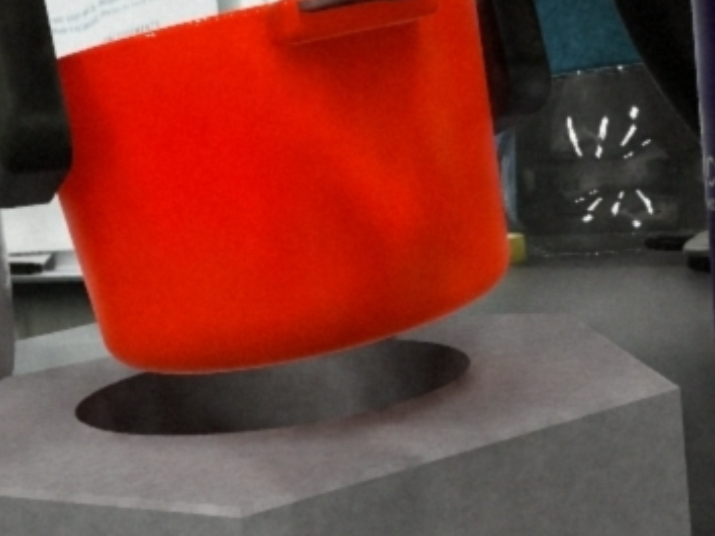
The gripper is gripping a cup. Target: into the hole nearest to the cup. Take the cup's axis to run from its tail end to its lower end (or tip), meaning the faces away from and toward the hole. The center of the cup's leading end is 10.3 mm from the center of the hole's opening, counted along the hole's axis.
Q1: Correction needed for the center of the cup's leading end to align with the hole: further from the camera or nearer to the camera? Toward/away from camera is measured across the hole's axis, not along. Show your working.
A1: Lower end at (311, 313), hole at (273, 379)
Gap along the axis ≈ 10.3 mm
Pushed straight in, it lands at (320, 393)
Its miss has a component of 20.2 px nearer to the camera
Scale that way ≈ 1.6 px/mm
Offset = 20.2 / 1.6 = 12.6 mm
Answer: Further

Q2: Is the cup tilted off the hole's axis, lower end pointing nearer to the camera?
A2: No

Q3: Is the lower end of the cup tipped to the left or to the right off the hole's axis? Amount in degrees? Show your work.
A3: Lower end at (311, 313)
30 mm back along its center line: (256, 73)
If it were straight, that would be at (281, 69)
The difference has a component of 24.9 px to the left
At about 8.32 px/mm, that's 24.9 / 8.32 = 3.0 mm
Its tail end leans asin(3.0 / 30) = 6° that way, so its lower end points to the right
Answer: Right, 6°

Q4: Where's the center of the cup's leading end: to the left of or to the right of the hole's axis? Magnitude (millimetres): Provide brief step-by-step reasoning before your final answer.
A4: Lower end at (311, 313), hole at (273, 379)
Gap along the axis ≈ 10.3 mm
Pushed straight in, it lands at (320, 393)
Its miss has a component of 44.9 px to the right
Scale that way ≈ 7.58 px/mm
Offset = 44.9 / 7.58 = 5.9 mm
Answer: Right, 5.9 mm

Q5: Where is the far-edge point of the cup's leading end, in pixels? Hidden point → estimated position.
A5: (302, 281)

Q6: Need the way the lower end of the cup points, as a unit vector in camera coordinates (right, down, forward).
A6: [0.21, 0.96, 0.19]
